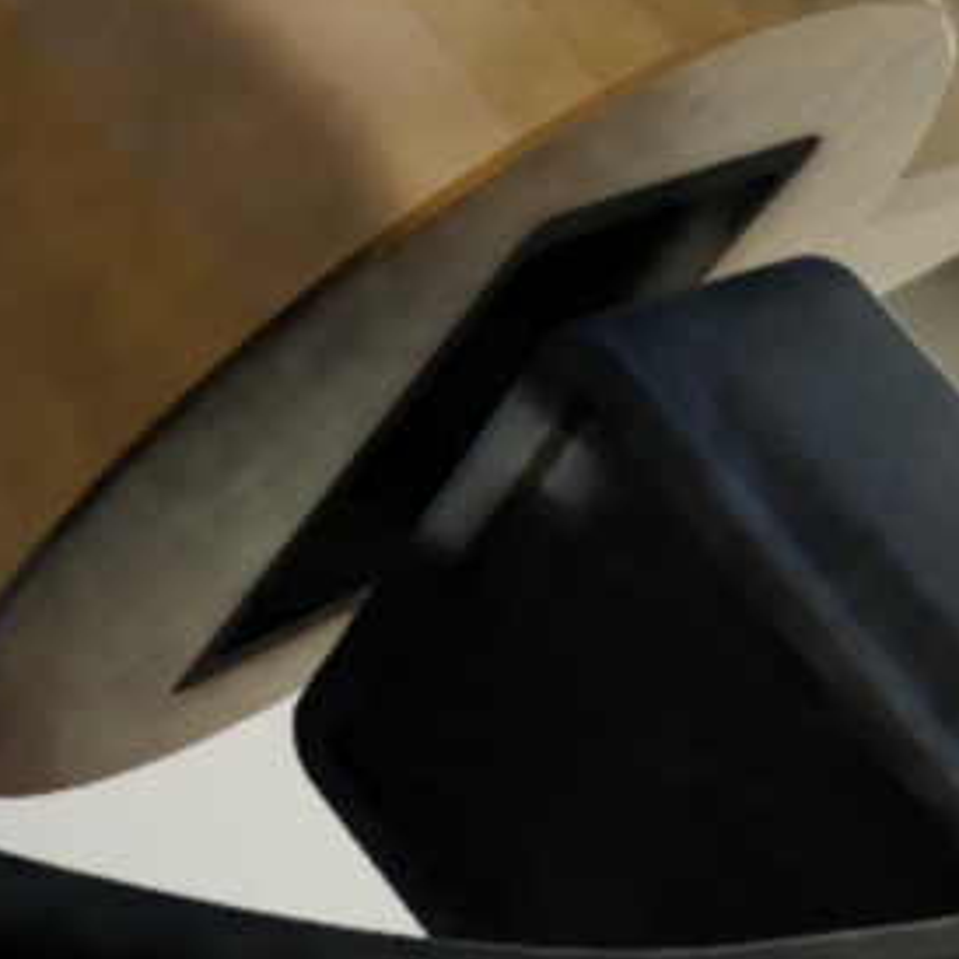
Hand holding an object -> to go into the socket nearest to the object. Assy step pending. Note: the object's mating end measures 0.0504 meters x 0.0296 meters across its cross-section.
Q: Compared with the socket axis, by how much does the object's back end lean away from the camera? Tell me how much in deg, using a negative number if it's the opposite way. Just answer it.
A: -6

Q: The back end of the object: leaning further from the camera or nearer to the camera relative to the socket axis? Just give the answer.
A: nearer

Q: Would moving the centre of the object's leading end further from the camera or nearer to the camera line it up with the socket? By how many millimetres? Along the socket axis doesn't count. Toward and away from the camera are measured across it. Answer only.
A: further, 8.3 mm

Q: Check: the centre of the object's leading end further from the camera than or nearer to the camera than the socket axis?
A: nearer

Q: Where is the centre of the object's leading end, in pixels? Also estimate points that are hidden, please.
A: (541, 477)

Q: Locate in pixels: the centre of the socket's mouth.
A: (495, 417)

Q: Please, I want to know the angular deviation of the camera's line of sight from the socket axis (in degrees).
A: 76 degrees

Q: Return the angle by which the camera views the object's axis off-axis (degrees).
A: 72 degrees

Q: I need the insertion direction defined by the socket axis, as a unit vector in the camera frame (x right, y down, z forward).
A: [-0.64, -0.77, 0.09]

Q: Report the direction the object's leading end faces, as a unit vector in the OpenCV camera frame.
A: [-0.65, -0.74, 0.19]

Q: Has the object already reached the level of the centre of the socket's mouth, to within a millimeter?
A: no

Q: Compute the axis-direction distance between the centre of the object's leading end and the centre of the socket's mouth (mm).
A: 7.9 mm

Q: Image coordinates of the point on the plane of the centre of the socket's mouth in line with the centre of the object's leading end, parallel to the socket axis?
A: (476, 397)
